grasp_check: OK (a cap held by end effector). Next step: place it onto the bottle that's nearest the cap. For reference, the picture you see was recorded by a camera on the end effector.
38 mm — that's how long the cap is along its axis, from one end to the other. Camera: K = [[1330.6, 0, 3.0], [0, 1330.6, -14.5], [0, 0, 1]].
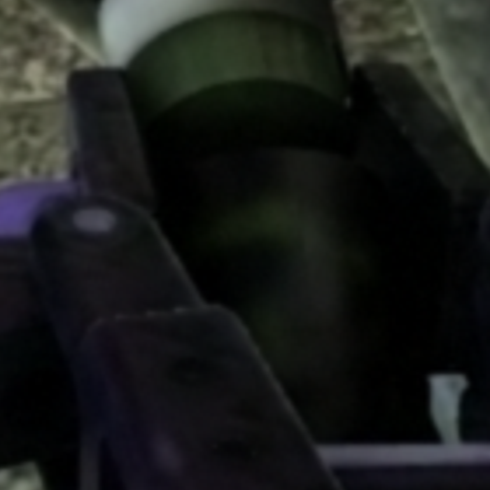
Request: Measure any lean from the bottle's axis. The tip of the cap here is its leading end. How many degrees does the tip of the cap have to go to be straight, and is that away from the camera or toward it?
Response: 12°, away from the camera
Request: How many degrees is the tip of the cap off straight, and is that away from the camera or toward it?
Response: 12°, toward the camera
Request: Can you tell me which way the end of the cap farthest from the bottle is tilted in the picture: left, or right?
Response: Left
